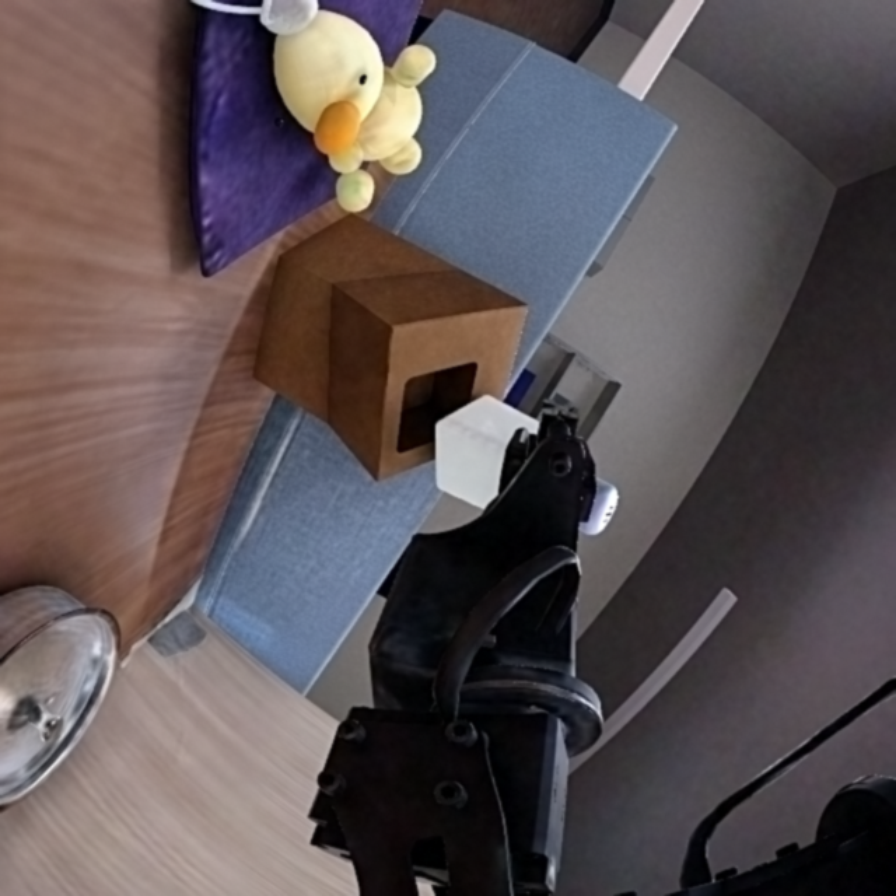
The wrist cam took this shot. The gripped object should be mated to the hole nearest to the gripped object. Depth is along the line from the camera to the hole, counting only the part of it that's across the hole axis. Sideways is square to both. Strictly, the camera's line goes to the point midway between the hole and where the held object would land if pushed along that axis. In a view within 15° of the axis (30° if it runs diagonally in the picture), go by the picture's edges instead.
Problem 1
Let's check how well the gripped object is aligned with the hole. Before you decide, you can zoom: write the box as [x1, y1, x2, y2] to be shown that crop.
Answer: [370, 300, 710, 640]
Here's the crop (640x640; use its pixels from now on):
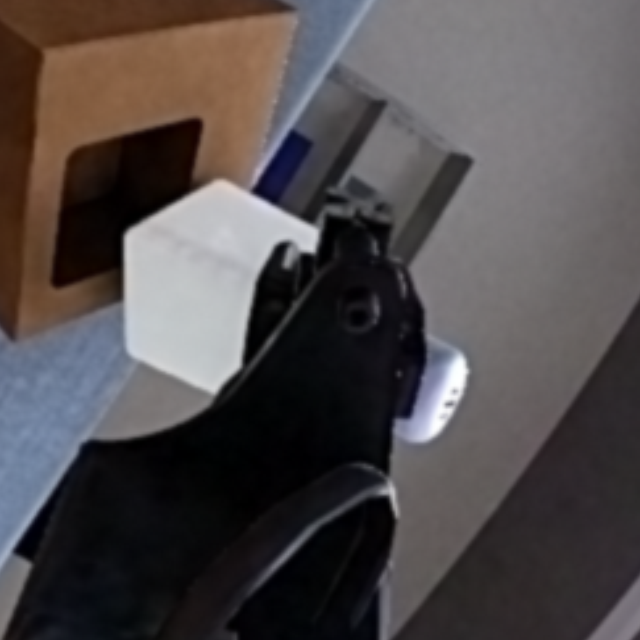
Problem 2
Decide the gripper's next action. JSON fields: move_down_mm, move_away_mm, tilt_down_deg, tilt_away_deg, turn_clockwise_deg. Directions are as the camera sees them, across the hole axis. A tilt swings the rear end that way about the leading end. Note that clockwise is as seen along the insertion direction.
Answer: {"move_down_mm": -3.9, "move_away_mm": -20.4, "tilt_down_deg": 13, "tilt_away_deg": 1, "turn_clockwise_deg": 4}
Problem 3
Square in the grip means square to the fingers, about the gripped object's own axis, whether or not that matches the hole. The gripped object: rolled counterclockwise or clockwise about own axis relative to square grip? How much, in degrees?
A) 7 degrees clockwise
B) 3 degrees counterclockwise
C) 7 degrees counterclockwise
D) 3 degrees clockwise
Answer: C
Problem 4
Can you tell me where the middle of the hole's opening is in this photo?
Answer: (127, 203)
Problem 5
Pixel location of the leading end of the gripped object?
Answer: (170, 263)
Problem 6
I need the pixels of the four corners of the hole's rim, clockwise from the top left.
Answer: (66, 149), (206, 114), (176, 246), (49, 292)
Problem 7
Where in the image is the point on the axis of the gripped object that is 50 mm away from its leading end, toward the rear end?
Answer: (346, 351)
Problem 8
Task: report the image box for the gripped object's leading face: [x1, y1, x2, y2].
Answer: [118, 174, 218, 353]
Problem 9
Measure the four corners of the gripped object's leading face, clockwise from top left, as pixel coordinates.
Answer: (118, 228), (218, 174), (213, 291), (121, 353)
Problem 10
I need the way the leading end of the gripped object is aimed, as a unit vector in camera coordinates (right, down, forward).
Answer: [-0.74, -0.38, 0.56]
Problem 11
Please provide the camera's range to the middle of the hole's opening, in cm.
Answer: 19.4 cm
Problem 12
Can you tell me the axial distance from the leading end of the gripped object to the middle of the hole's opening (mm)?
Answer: 6.2 mm
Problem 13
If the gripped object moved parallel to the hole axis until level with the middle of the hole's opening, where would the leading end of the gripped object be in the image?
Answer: (154, 249)
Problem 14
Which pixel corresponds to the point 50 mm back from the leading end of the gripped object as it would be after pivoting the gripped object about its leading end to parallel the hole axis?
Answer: (317, 395)
